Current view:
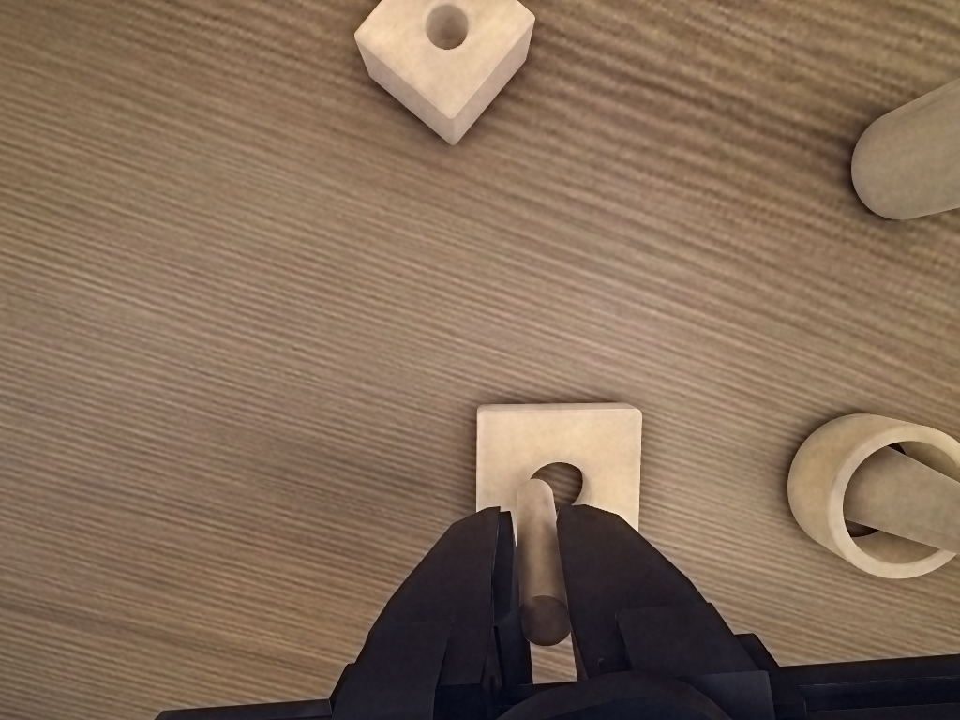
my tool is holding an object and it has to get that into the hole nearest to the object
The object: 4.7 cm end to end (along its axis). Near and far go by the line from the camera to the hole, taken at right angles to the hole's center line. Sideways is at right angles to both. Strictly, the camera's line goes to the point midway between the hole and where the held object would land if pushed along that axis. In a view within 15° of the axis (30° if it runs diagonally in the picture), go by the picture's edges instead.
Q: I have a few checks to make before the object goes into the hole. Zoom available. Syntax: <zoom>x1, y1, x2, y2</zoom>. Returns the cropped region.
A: <zoom>410, 320, 640, 550</zoom>
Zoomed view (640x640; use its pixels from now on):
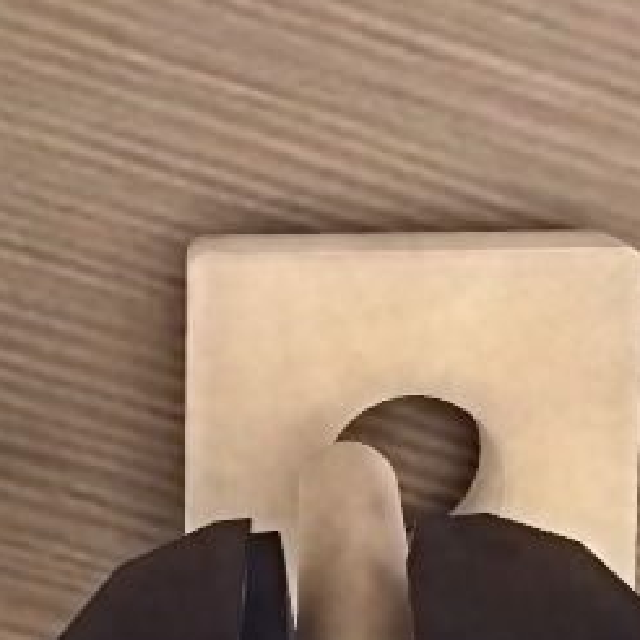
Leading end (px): [347, 484]
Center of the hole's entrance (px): [414, 487]
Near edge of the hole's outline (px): [376, 405]
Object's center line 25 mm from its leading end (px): [358, 632]
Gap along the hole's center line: 4.1 mm
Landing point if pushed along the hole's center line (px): [341, 468]
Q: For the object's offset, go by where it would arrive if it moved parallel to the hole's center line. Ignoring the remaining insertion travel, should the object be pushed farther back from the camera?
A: Yes.
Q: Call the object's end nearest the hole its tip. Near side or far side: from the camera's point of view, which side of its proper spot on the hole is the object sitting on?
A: Near side
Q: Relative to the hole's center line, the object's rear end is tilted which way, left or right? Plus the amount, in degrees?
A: Left, 7°
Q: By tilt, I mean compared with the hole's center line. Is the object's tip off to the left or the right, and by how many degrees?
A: The right, 7°
